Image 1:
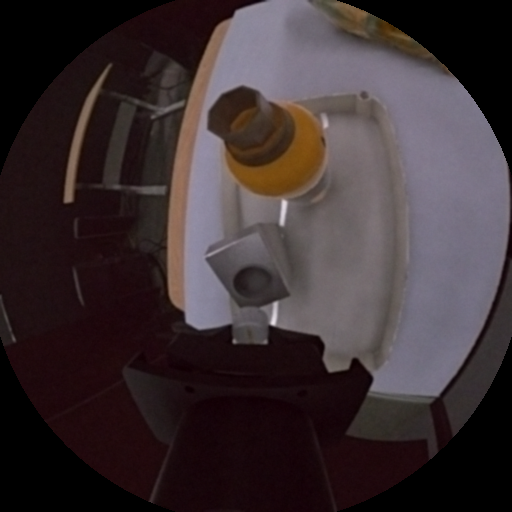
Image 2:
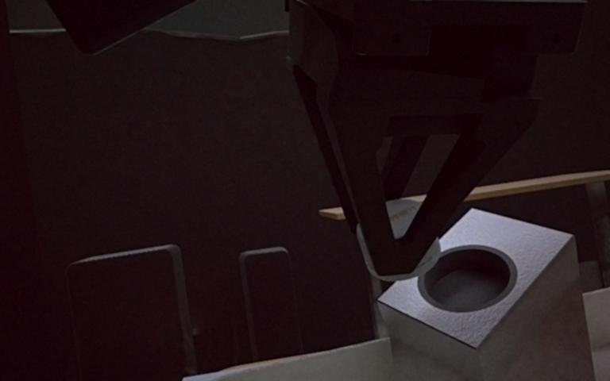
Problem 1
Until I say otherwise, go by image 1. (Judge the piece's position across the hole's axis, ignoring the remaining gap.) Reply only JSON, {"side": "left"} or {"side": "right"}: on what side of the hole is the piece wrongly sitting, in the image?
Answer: {"side": "left"}
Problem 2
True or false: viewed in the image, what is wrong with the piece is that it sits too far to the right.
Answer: False
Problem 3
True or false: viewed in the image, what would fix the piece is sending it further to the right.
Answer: True
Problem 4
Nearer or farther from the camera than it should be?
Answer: farther
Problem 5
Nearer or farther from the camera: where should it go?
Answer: nearer
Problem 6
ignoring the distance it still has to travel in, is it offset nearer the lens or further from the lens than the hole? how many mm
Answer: further from the lens, 22.8 mm
